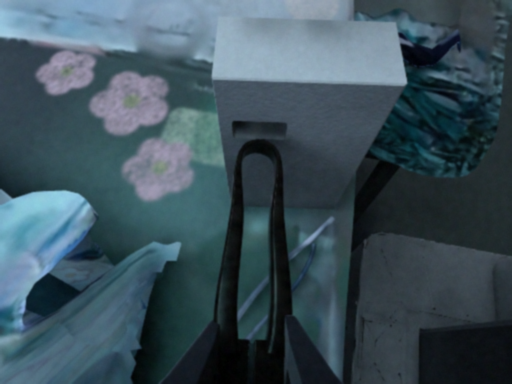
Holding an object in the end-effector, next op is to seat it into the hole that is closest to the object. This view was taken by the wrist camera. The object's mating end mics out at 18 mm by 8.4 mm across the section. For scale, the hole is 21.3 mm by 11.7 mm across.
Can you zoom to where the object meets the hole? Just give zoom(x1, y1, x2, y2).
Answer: zoom(170, 120, 390, 340)
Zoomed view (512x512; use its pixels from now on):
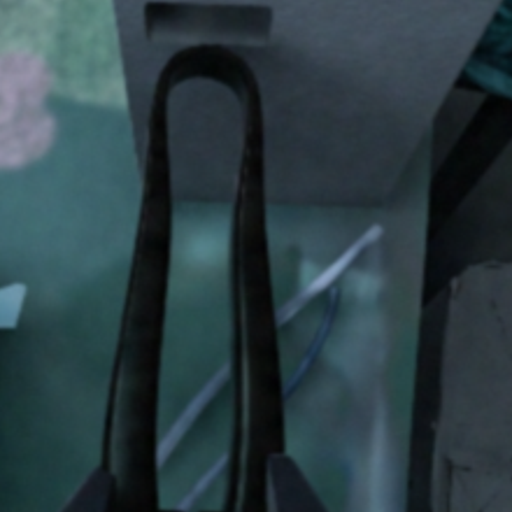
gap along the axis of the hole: 6.5 mm
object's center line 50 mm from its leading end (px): (196, 363)
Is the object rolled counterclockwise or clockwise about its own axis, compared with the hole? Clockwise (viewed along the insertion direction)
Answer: clockwise
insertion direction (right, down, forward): [0.03, -0.91, 0.41]
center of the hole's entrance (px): (208, 24)
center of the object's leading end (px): (207, 56)
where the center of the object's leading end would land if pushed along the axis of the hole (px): (208, 24)
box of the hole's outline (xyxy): [143, 1, 274, 46]
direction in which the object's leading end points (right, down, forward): [0.03, -0.91, 0.41]
